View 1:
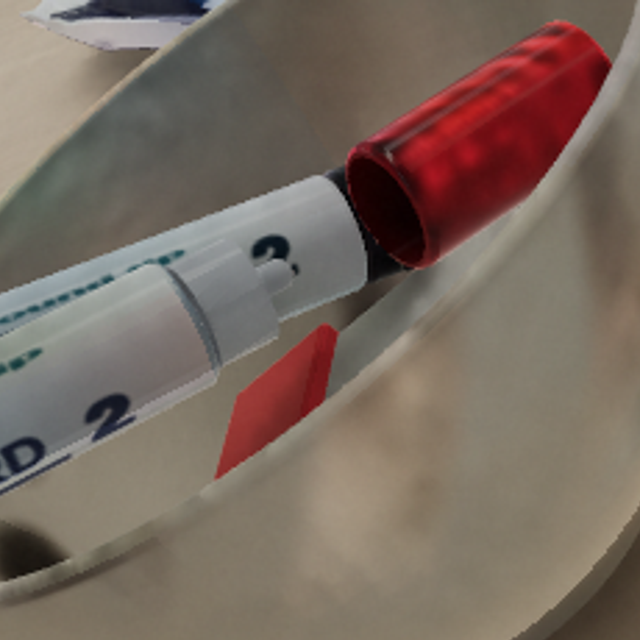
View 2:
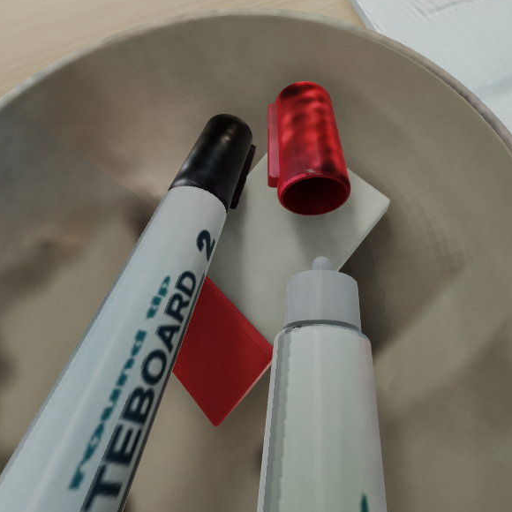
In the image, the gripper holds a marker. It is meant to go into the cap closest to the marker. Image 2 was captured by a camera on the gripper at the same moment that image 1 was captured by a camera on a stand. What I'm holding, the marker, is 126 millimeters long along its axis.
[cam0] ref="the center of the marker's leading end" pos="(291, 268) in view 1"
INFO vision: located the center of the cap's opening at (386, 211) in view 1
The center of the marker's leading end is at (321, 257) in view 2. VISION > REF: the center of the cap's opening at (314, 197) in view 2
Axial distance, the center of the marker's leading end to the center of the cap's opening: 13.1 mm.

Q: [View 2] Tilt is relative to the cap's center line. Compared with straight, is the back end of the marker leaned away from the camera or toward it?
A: Toward the camera
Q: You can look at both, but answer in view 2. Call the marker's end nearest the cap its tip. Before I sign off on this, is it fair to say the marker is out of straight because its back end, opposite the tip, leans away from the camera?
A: No
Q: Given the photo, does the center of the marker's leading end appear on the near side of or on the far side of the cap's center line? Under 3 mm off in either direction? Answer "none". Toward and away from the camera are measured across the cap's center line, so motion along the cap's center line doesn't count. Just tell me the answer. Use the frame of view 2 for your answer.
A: none
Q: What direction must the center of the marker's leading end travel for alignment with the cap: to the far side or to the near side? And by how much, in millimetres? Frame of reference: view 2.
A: Far side, 1 mm
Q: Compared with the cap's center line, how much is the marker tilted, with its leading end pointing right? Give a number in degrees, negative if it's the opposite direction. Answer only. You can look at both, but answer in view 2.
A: 7
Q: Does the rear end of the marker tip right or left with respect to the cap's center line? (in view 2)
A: Left
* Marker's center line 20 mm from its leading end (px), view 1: (124, 353)
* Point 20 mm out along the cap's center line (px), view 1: (242, 306)
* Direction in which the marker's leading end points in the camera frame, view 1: [0.81, -0.51, 0.27]
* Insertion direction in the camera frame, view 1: [0.73, -0.60, 0.33]
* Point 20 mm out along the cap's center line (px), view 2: (327, 299)
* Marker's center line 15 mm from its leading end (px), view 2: (321, 356)
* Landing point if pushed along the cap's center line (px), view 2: (314, 195)
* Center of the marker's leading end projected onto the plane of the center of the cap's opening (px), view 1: (384, 206)
